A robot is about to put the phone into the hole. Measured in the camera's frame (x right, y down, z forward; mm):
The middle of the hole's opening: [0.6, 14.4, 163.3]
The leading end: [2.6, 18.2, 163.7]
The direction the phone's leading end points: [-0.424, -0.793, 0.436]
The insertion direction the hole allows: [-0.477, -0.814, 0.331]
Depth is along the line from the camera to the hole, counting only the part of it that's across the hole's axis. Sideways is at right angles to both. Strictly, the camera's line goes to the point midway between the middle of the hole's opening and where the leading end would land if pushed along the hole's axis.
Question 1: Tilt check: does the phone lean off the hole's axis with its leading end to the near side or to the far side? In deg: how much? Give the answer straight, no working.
far side, 6.5°

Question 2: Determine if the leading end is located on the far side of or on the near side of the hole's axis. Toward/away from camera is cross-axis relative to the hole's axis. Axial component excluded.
far side

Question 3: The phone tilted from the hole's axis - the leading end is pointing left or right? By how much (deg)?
right, 2.3°
